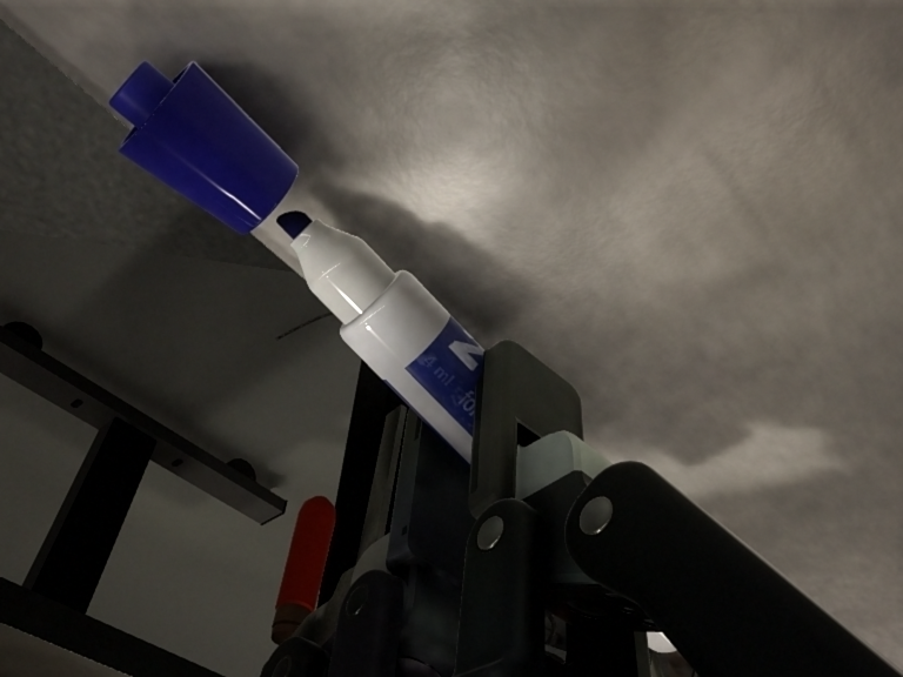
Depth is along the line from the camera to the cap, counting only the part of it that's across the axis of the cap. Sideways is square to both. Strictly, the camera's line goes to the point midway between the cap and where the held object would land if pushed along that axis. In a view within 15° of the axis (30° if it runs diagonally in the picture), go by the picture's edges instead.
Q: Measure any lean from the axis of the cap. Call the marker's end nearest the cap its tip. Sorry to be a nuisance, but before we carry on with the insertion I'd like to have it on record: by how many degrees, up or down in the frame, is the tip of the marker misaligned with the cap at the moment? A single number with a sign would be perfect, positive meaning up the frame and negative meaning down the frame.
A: +6°
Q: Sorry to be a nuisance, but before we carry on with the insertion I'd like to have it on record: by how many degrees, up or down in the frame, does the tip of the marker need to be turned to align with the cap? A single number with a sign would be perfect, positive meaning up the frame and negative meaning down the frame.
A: -6°
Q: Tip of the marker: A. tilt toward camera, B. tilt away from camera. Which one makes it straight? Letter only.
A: A
